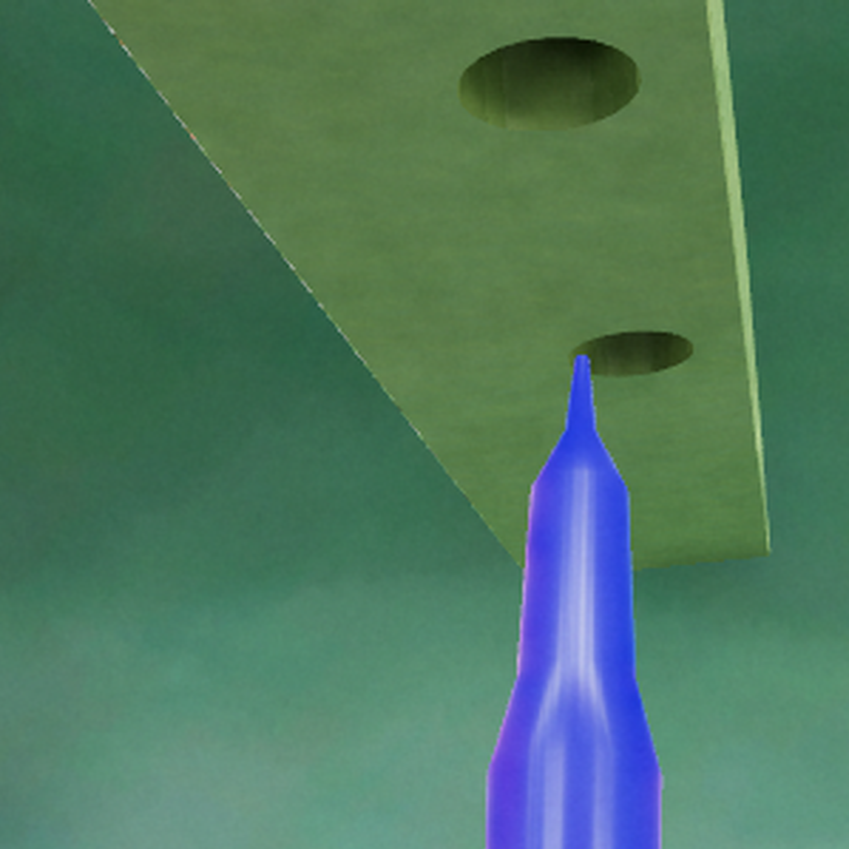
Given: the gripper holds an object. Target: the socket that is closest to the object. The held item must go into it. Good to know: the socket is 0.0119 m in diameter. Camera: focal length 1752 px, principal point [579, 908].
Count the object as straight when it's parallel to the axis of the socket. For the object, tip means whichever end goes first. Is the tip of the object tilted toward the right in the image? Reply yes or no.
yes

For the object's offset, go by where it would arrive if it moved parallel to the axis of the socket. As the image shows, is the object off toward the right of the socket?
Yes

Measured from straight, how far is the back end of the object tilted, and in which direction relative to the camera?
10°, toward the camera

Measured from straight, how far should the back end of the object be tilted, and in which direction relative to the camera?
10°, away from the camera

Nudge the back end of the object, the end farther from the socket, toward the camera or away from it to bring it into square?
Away from it

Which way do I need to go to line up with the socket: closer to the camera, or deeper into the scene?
Deeper into the scene.
